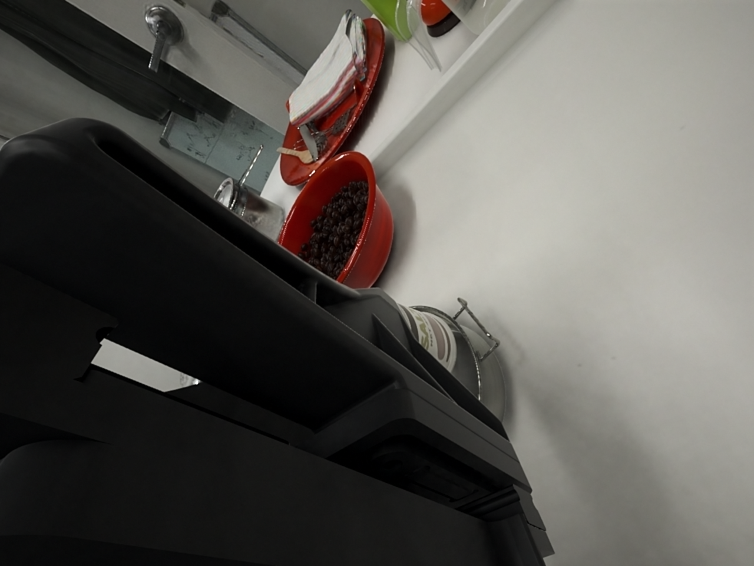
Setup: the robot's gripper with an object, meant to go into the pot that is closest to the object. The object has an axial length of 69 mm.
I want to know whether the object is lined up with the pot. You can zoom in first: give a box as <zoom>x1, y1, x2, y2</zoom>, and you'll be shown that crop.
<zoom>210, 96, 680, 566</zoom>
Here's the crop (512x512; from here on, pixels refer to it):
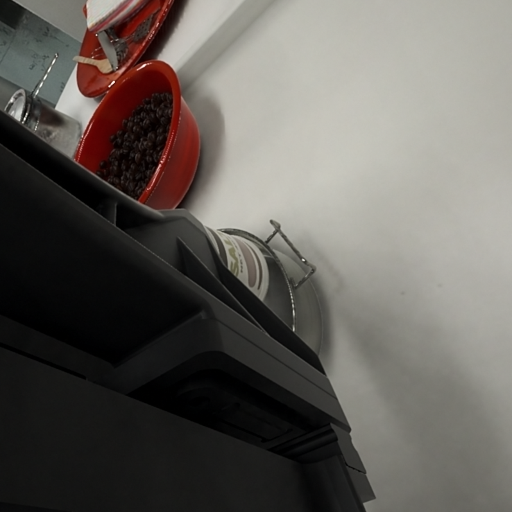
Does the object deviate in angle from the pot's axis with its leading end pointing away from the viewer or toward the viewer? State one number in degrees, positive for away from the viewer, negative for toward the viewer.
15
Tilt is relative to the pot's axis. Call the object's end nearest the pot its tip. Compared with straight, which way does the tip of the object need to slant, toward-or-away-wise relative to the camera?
Toward the camera
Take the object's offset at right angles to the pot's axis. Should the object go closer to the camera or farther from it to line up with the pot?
Farther
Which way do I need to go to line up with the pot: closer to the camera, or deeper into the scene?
Deeper into the scene.
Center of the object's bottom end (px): [227, 278]
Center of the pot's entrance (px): [214, 316]
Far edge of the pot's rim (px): [160, 302]
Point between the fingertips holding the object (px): [155, 242]
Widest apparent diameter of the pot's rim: 186 px
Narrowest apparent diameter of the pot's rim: 132 px
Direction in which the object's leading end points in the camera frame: [0.55, 0.29, 0.79]
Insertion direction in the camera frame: [0.73, 0.29, 0.62]
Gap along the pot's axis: 7.5 mm
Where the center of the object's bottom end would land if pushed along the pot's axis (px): [236, 280]
